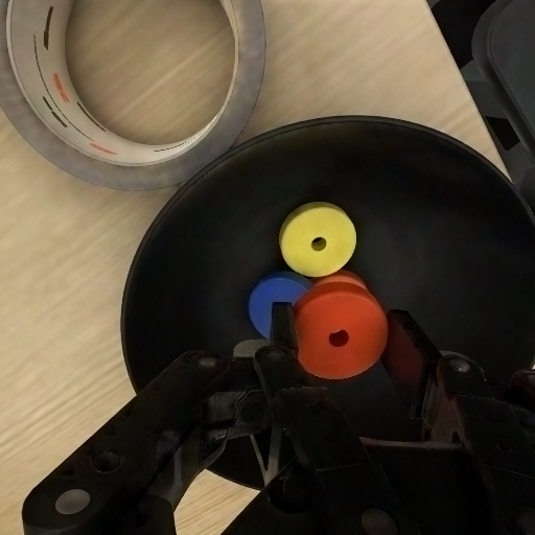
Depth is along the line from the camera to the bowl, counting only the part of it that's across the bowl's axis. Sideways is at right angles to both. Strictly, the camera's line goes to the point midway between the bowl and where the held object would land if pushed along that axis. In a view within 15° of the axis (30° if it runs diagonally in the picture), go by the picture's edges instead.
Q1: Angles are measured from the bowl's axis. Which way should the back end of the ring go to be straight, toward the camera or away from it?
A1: Away from the camera, by 3°.

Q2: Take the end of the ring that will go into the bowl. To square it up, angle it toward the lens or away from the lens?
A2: Toward the lens

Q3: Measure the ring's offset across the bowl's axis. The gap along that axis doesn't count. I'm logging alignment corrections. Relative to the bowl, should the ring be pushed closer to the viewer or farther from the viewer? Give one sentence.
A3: It should be pushed farther from the viewer.

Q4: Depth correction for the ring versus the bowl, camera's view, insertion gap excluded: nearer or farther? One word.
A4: farther

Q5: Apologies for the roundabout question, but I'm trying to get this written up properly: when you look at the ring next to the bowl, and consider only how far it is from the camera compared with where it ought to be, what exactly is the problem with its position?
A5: It's too close to the camera
